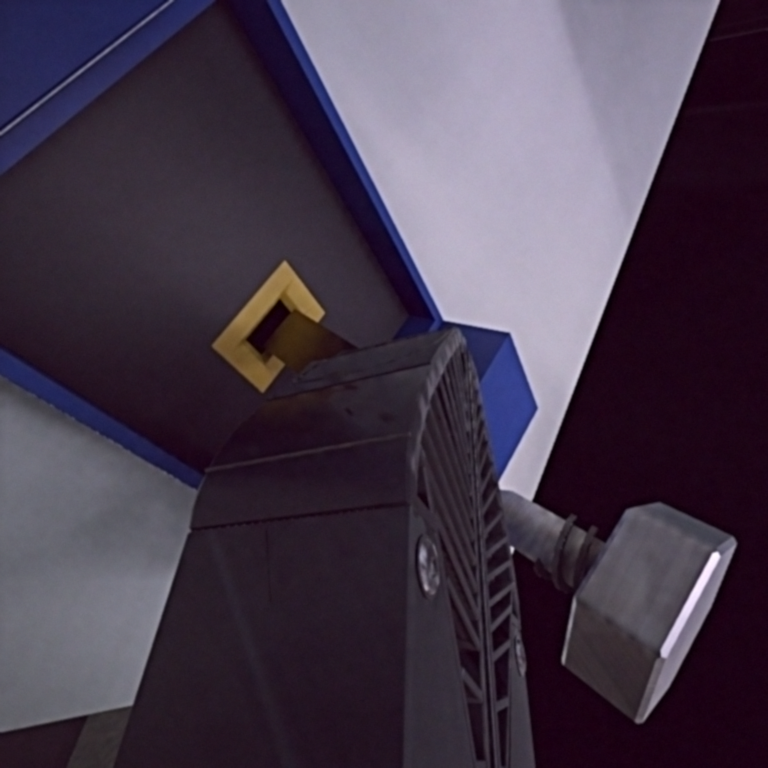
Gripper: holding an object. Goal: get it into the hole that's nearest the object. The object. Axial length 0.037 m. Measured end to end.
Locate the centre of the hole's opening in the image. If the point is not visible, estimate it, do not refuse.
[274, 327]
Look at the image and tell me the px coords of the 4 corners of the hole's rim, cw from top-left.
[283, 293], [301, 315], [264, 362], [243, 341]
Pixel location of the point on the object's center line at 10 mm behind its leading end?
[306, 347]
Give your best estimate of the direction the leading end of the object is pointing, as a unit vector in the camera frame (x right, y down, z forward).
[-0.62, -0.40, 0.68]
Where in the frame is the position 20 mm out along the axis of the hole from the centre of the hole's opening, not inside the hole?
[330, 343]
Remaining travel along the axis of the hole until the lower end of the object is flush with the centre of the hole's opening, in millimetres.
1.4 mm
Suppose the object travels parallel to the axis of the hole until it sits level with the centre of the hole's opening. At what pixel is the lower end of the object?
[281, 331]
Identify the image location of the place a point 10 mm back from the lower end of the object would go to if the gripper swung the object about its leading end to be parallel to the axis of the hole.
[311, 340]
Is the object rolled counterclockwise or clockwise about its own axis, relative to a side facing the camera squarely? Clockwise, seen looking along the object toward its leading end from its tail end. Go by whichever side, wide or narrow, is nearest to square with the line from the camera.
clockwise
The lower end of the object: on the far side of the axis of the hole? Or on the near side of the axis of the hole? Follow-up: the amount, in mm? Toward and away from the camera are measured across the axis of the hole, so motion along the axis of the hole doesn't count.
2.1 mm to the far side
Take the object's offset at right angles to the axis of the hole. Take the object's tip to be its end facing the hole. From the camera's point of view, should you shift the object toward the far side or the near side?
The near side
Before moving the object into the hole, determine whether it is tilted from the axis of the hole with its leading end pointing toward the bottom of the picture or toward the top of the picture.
up
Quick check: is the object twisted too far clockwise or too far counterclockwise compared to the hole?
counterclockwise
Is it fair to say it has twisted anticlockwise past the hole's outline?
Yes
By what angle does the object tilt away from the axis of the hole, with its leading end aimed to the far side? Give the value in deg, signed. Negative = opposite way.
4
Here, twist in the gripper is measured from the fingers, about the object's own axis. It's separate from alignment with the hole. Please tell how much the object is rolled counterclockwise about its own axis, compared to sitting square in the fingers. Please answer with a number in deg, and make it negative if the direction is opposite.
8
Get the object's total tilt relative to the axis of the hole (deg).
12
